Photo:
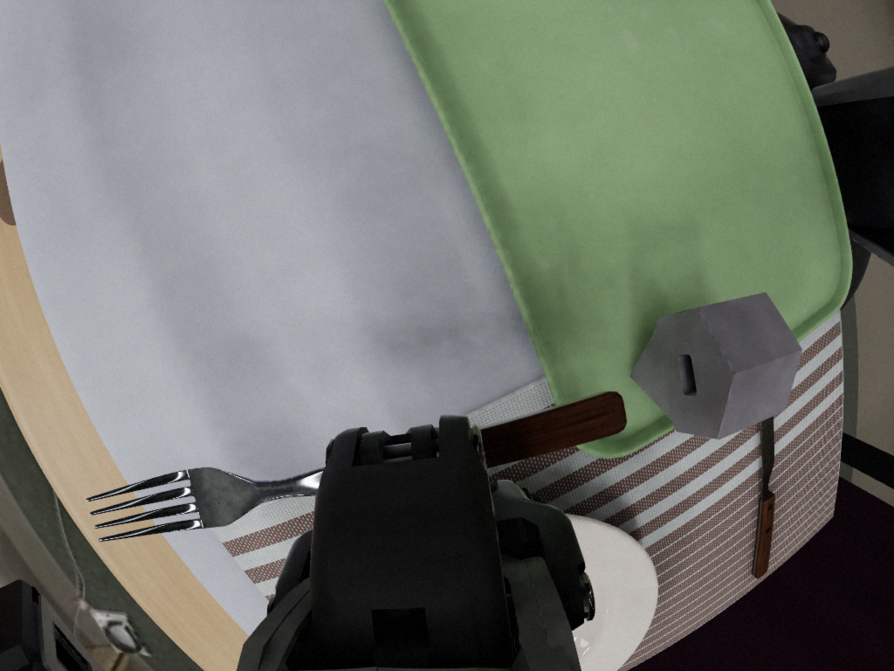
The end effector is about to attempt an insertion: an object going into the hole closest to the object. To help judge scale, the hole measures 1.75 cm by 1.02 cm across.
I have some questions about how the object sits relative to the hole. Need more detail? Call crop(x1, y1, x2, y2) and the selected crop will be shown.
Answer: crop(430, 210, 760, 540)
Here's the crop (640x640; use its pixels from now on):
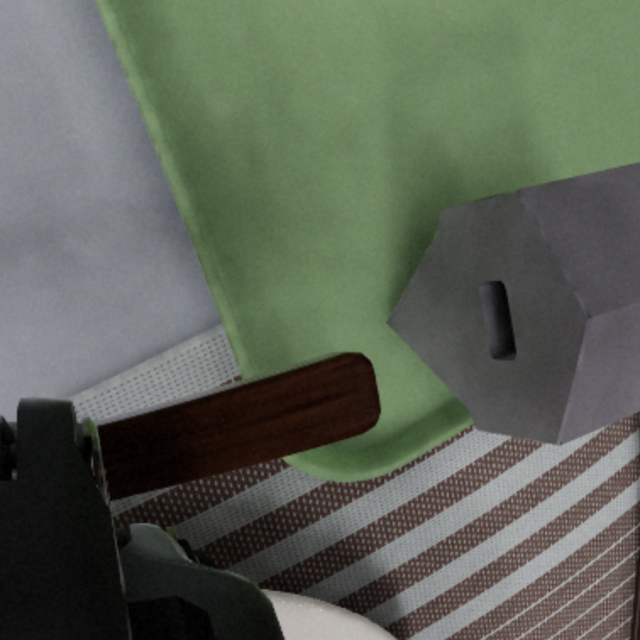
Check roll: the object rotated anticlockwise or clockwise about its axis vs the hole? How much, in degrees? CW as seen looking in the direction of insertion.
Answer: 0°
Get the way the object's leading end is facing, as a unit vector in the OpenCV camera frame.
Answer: [0.97, -0.21, 0.10]
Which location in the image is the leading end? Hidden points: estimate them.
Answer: (369, 385)
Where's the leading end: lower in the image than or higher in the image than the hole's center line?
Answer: lower
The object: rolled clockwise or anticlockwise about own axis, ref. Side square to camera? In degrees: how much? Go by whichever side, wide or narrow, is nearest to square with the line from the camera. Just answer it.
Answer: clockwise, 12°
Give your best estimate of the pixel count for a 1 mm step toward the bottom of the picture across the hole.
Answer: 4.6
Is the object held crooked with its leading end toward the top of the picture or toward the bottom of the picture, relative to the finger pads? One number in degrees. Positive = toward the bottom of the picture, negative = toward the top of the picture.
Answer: 0
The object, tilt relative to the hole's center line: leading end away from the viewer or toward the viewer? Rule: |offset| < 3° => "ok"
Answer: ok
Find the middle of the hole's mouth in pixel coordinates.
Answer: (497, 320)
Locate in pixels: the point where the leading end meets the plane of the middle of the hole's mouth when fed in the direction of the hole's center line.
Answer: (518, 340)
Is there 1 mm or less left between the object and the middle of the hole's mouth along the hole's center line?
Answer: no
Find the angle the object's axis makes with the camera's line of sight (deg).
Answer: 64°
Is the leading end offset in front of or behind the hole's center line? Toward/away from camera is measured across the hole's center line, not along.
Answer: in front
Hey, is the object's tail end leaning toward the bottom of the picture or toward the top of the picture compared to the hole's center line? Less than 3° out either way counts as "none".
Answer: none
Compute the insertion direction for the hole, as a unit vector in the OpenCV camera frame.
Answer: [0.98, -0.19, 0.10]
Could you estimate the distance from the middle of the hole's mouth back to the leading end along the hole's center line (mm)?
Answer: 38 mm
